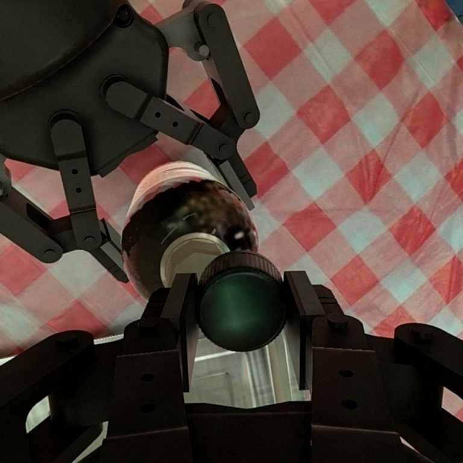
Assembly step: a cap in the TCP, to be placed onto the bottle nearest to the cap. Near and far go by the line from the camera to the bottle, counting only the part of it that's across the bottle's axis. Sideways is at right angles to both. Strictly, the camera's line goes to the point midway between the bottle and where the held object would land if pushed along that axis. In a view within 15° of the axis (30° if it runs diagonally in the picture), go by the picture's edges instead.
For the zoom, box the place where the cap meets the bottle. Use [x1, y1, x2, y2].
[120, 190, 340, 410]
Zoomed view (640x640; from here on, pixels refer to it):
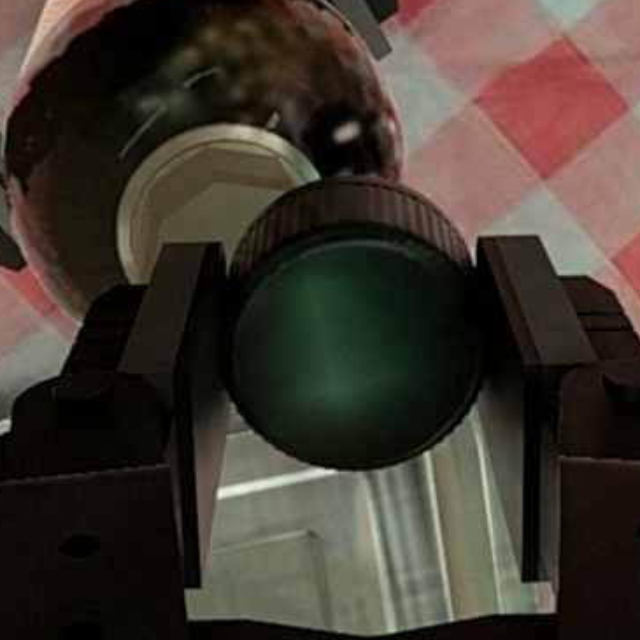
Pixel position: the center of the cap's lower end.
[351, 293]
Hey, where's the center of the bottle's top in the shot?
[236, 265]
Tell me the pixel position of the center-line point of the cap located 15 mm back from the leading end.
[354, 346]
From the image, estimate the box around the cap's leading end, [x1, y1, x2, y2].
[227, 174, 476, 405]
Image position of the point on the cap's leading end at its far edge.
[395, 399]
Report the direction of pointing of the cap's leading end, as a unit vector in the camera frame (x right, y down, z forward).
[0.00, -0.27, 0.96]
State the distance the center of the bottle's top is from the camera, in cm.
17.1 cm
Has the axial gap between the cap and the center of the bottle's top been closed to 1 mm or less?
no
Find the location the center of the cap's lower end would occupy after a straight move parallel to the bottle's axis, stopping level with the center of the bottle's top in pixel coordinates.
[340, 271]
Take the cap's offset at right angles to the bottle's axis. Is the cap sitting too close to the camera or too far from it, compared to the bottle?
Too far
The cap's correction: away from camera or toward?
Toward the camera.
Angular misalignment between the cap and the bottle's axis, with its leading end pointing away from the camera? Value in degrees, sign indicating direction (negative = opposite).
0.0
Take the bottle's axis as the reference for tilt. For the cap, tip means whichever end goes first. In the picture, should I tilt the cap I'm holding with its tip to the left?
Yes
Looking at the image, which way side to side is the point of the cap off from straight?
Right
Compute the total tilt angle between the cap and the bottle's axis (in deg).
9.7°
